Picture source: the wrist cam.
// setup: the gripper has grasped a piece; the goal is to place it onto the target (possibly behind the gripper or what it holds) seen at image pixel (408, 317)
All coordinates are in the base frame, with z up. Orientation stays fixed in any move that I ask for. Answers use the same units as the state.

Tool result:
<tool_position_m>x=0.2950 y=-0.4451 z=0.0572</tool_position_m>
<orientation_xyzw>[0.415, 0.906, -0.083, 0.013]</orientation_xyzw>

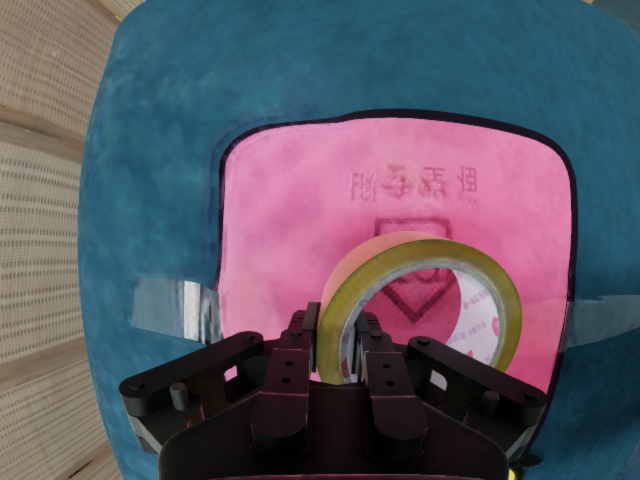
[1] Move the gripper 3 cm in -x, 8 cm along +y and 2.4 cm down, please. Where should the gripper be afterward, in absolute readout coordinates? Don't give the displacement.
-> x=0.2650 y=-0.3651 z=0.0332
